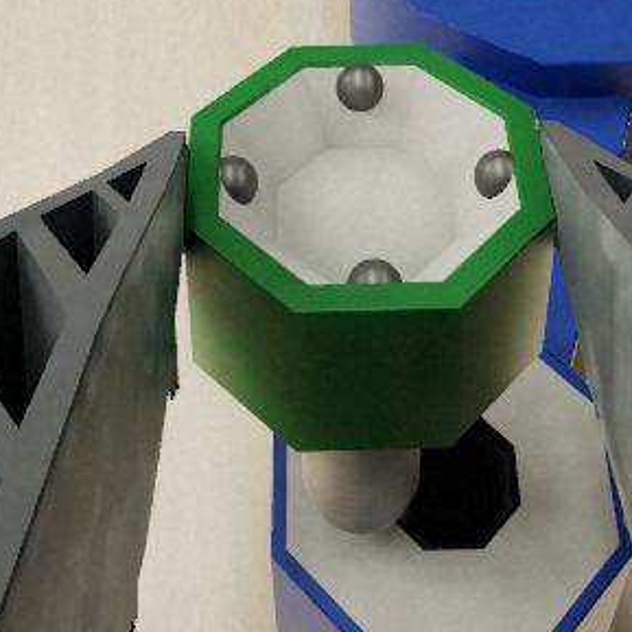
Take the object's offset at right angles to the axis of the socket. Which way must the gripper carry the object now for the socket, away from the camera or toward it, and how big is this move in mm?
Away from the camera, 3.5 mm.
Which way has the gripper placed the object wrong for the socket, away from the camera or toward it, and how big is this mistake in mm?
Toward the camera, 3.5 mm.
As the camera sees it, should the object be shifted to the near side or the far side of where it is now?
the far side
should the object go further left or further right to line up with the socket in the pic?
further right
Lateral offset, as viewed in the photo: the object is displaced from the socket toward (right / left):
Left
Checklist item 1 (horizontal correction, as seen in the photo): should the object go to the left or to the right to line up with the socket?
Right
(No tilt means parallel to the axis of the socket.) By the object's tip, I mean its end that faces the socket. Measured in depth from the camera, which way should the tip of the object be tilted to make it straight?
Away from the camera
